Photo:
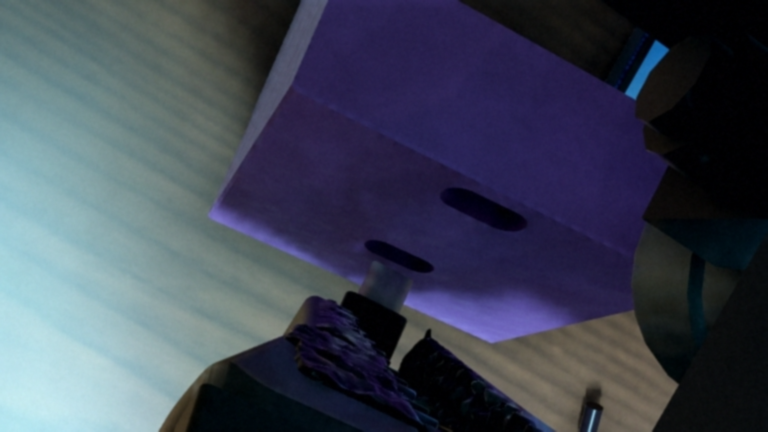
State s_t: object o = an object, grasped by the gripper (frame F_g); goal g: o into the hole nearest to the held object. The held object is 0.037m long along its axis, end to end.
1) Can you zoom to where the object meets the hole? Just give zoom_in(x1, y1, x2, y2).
zoom_in(320, 220, 460, 360)
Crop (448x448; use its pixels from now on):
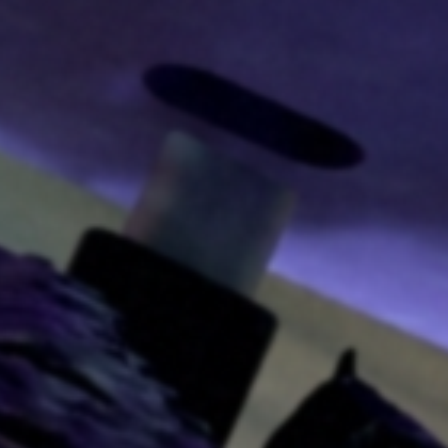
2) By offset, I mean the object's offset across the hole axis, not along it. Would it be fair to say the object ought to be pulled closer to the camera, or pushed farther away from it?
pulled
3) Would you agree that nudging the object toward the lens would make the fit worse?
No
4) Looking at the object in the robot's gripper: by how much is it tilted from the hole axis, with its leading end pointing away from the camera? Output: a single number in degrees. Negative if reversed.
-8
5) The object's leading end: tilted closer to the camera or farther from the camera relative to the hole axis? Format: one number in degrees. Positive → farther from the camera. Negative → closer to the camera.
-8
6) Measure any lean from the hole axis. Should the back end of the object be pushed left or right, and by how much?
Right, 6°
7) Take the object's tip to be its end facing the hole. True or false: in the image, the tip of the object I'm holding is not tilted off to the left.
True
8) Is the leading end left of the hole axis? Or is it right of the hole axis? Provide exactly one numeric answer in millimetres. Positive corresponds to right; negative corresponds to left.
0
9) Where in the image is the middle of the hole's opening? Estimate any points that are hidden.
[253, 117]
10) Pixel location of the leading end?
[234, 163]
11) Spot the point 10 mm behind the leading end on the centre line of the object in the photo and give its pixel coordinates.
[158, 328]
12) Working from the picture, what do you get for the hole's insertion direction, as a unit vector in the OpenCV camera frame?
[0.31, -0.87, 0.38]
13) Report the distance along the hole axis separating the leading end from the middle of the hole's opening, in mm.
2 mm
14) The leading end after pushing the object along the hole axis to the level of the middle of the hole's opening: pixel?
[246, 130]
